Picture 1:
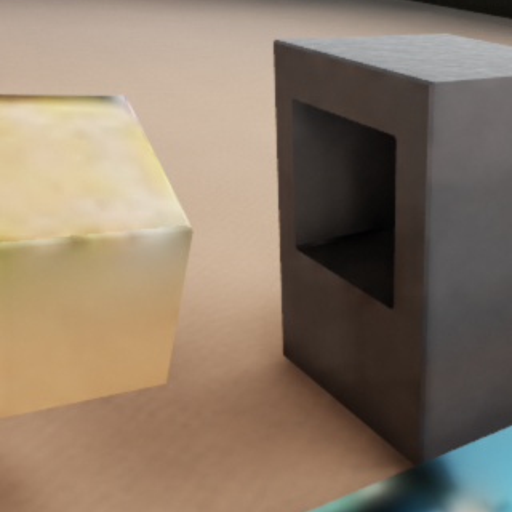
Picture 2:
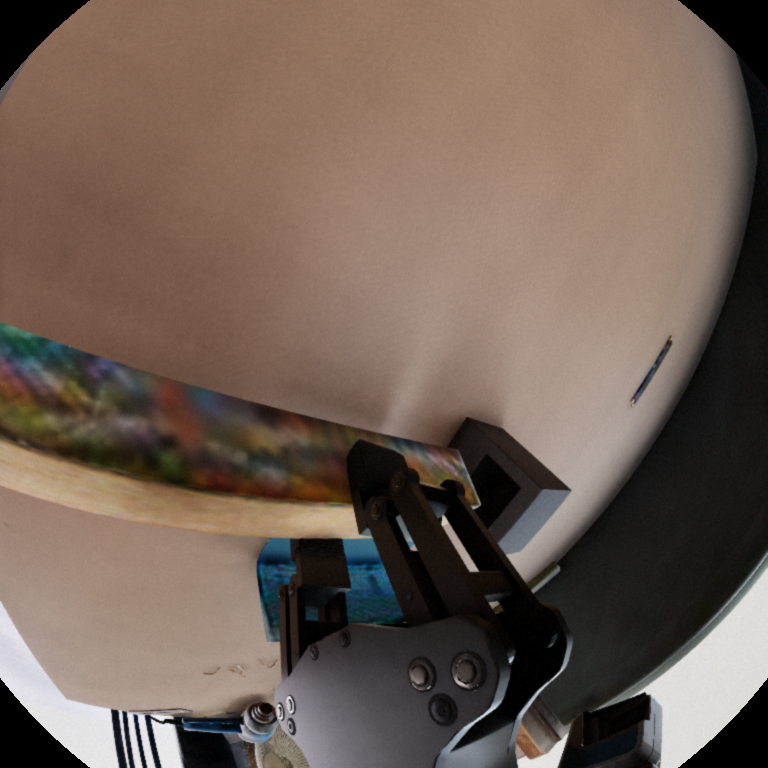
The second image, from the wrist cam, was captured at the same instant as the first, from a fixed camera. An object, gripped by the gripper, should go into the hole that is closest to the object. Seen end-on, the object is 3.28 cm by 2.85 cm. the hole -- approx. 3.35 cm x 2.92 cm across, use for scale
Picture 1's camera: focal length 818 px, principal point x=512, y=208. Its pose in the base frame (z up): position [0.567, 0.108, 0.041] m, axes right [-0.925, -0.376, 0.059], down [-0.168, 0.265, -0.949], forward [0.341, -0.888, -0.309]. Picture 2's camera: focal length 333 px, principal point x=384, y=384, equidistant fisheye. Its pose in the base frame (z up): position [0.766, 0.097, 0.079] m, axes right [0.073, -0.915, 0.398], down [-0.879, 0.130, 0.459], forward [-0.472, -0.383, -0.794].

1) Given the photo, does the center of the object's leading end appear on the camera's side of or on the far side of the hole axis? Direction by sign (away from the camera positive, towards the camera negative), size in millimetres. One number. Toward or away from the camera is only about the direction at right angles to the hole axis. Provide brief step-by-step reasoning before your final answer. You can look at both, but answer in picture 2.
Picture 2: leading end at x=442, y=493, hole at x=484, y=494
Picture 1: leading end at x=148, y=236, hole at x=340, y=199
Let g be the gap along the axis, d the offset away from picture 2's camera, and s the offset downward in picture 2
s ≈ 0.9 mm
In picture 2 it looks 19.4 mm out along the axis: 0.58 g + 0.81 d = 19.4
In picture 1 it looks 27.9 mm out along the axis: 0.88 g - 0.15 d - 0.45 s = 27.9
Solving: g = 32.3 mm, d = 0.8 mm
=> 0.8
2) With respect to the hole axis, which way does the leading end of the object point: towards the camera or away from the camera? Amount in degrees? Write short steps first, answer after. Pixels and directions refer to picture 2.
If it were straight, the object would be seen about 43° from end-on
It's seen about 38° from end-on
Its tail end leans 43 - 38 = 5° towards the camera, so its leading end points away from the camera
=> Away, 5°
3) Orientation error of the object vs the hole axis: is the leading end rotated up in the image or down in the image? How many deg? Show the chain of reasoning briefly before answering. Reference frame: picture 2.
Leading end at x=442, y=493
50 mm back along its center line: x=355, y=487
If it were straight, that would be at x=349, y=483
The difference has a component of 3.0 px down in the image
At about 2.73 px/mm, that's 3.0 / 2.73 = 1.1 mm
Its tail end leans asin(1.1 / 50) = 1° that way, so its leading end points up in the image
=> Up, 1°
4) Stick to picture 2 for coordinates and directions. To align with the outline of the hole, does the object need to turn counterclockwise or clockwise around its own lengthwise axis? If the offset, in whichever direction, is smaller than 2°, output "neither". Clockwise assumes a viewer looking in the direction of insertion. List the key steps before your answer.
Across its leading end, its midline runs from x=432, y=466 to x=452, y=521
Matched to the hole, that would run from x=425, y=473 to x=460, y=514
So it's rolled about 21° clockwise
=> Counterclockwise
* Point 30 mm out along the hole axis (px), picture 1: x=162, y=230
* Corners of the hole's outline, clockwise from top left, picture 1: x=291, y=98, x=396, y=136, x=393, y=310, x=295, y=248
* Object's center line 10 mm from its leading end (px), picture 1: x=72, y=243
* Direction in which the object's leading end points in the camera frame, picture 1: [0.76, -0.08, 0.64]
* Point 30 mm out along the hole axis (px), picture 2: x=447, y=491
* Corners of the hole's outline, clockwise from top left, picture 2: x=486, y=453, x=521, y=487, x=481, y=535, x=453, y=499
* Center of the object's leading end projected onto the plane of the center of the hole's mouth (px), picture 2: x=483, y=495
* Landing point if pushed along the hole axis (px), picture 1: x=343, y=201
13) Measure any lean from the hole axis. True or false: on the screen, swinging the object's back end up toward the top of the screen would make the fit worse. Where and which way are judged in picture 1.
True
